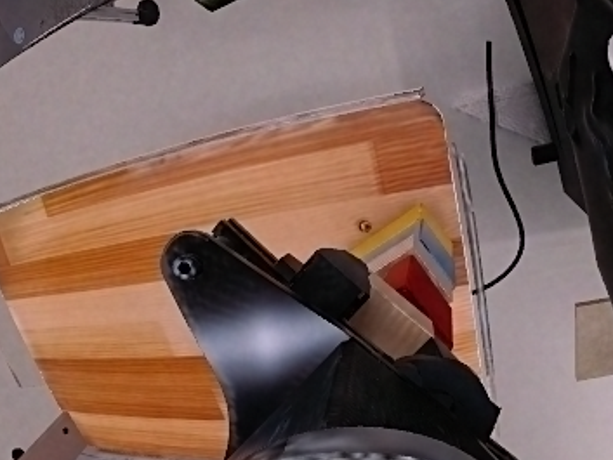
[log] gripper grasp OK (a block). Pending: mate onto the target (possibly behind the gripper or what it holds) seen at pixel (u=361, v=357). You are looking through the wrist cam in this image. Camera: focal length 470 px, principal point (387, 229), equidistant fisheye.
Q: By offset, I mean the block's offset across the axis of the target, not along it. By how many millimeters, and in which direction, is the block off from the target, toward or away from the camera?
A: 19 mm toward the camera
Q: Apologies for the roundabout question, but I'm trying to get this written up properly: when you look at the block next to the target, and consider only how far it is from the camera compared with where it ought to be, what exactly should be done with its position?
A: Move it farther from the camera
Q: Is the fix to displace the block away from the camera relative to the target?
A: Yes
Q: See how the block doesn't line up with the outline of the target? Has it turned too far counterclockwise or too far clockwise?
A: counterclockwise
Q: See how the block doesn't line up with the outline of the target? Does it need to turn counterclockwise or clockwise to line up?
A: clockwise
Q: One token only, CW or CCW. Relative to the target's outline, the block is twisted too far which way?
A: CCW
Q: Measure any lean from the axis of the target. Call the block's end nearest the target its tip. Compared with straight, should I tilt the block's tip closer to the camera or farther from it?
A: Closer to the camera.
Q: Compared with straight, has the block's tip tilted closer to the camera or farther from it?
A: Farther from the camera.
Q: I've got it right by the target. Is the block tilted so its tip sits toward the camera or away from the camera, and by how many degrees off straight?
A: Tip away from the camera, 11°
